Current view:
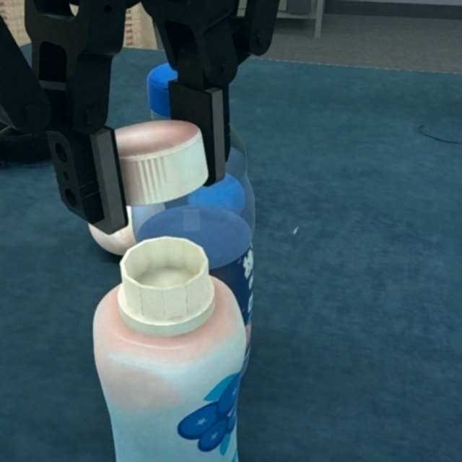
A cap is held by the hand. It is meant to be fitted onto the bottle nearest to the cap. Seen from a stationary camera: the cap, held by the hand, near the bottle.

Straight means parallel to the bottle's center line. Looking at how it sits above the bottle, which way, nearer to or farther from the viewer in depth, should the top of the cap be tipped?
Toward the viewer

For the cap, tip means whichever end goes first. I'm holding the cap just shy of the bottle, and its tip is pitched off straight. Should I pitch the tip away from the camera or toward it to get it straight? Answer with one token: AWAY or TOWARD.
AWAY

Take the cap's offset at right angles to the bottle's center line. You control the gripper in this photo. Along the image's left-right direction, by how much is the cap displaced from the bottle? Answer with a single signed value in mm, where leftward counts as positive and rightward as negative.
+1.5 mm

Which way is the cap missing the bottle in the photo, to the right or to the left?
It's missing it to the left.

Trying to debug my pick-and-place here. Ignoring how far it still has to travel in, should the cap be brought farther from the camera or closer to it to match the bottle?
Closer

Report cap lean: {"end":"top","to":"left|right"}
{"end":"top","to":"left"}

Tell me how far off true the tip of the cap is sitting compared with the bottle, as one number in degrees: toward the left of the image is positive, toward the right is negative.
-6°

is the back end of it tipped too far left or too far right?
left
